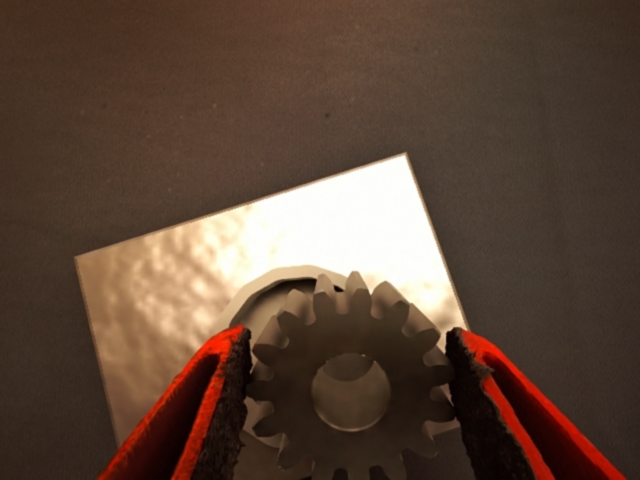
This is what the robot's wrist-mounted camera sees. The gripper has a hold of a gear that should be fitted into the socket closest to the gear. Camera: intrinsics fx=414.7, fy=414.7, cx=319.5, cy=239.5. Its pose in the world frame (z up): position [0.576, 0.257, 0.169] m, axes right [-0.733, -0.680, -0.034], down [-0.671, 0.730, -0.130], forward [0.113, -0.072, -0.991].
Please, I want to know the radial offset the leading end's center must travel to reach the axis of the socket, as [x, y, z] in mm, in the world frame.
[7.2, 11.9, 0.0]
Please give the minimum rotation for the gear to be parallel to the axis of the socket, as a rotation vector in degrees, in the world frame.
[7, 7, 0]
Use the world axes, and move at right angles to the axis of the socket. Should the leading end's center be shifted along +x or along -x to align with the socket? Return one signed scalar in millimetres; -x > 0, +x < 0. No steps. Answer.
-7
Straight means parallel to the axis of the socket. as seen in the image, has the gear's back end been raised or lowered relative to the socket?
it's been lowered.
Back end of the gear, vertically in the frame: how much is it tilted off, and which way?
10°, down
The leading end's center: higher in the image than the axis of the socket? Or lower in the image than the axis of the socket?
Higher
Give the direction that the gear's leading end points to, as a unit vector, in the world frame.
[0.13, -0.12, -0.98]
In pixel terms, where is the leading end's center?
(345, 351)
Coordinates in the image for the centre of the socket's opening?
(300, 355)
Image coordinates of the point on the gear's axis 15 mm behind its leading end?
(348, 373)
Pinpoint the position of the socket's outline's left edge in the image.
(222, 354)
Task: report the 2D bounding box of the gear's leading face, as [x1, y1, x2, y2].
[264, 271, 427, 432]
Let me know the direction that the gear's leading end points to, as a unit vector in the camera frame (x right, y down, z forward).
[0.02, -0.05, 1.00]
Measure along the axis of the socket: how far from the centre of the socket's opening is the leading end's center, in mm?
Unclear when looking along the axis: roughly 9 to 23 mm. A side view would help.
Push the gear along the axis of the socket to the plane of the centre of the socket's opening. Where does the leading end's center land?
(344, 342)
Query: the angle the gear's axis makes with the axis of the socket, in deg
10
